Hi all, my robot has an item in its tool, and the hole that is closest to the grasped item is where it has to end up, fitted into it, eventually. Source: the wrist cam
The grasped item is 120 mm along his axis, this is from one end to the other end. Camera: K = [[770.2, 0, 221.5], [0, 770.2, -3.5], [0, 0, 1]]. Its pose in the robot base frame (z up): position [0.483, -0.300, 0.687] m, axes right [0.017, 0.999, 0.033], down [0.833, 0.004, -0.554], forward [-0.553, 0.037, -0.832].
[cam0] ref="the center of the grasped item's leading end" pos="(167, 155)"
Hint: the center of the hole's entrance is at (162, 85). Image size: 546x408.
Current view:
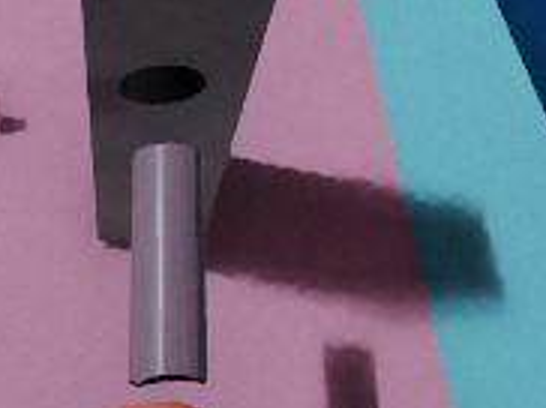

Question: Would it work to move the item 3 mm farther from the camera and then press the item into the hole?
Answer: Yes. It's already straight, so go ahead.
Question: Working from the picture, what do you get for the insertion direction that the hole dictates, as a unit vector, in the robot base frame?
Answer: [-1.00, -0.08, 0.00]
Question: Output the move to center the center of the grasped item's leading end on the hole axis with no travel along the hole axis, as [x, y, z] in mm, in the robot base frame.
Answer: [0.0, -0.1, -2.6]
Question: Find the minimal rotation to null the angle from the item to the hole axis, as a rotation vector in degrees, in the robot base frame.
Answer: [0, -1, 1]
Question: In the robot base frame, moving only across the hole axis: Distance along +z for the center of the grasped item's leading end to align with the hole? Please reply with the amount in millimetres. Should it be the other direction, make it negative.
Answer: -3
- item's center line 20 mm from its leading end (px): (174, 322)
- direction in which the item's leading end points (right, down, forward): [-0.07, -0.85, 0.53]
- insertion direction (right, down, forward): [-0.10, -0.83, 0.55]
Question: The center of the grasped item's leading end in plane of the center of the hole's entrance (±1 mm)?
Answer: no
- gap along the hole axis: 11 mm
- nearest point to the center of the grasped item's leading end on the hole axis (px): (167, 162)
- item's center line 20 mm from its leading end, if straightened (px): (178, 321)
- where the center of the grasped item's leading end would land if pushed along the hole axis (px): (162, 76)
